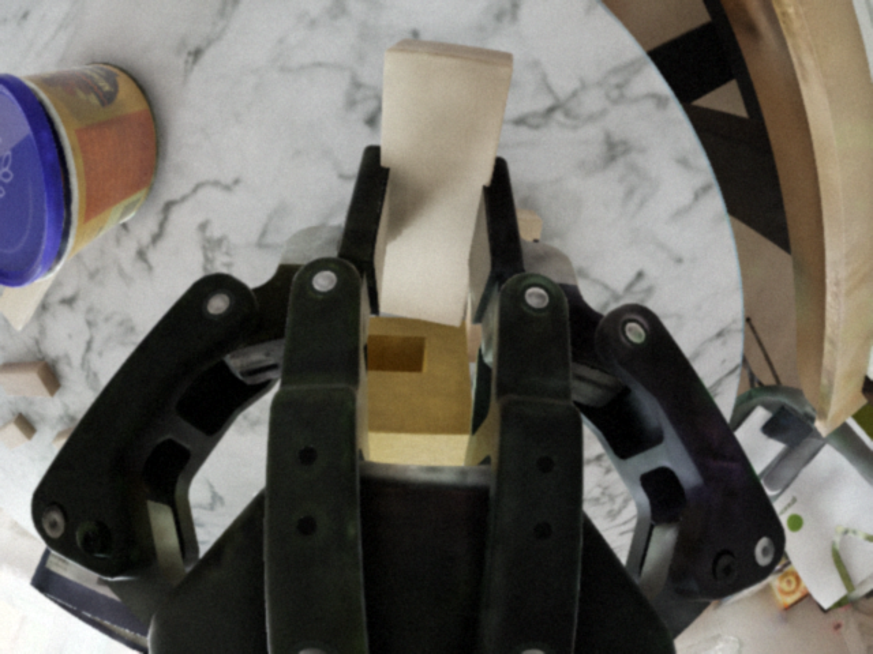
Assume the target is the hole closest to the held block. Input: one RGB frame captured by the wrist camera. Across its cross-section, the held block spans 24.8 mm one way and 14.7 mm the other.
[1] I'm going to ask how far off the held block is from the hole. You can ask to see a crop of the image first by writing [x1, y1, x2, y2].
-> [190, 0, 670, 480]
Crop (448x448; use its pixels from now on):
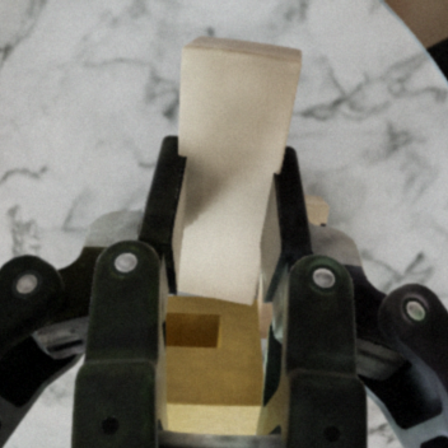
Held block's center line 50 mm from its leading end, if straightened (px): (232,145)
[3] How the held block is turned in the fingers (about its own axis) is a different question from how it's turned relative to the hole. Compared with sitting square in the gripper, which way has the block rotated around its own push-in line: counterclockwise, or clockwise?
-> It has rotated clockwise, by 9.7 degrees.
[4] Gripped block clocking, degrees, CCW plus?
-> -9.7°
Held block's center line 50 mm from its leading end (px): (234,144)
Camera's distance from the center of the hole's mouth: 14.7 cm
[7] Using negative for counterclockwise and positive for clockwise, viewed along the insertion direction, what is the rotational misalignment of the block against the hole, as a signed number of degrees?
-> +10.9°
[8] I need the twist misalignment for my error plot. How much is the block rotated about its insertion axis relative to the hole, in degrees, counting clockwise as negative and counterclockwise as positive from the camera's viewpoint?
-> -10.9°
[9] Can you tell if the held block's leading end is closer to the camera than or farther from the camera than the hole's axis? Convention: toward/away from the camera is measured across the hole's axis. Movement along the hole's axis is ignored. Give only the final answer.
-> Farther
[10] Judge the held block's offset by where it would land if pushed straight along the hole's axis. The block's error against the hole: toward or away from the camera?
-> Away
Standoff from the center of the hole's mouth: 25.5 mm
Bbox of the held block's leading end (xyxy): [176, 261, 258, 306]
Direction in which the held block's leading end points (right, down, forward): [-0.10, 0.64, 0.76]
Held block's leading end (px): (218,283)
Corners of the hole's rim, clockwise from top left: (155,311), (220,314), (220,348), (150,345)
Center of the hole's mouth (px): (186,329)
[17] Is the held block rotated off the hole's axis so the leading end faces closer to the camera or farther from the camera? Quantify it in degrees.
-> Closer, 0.6 degrees
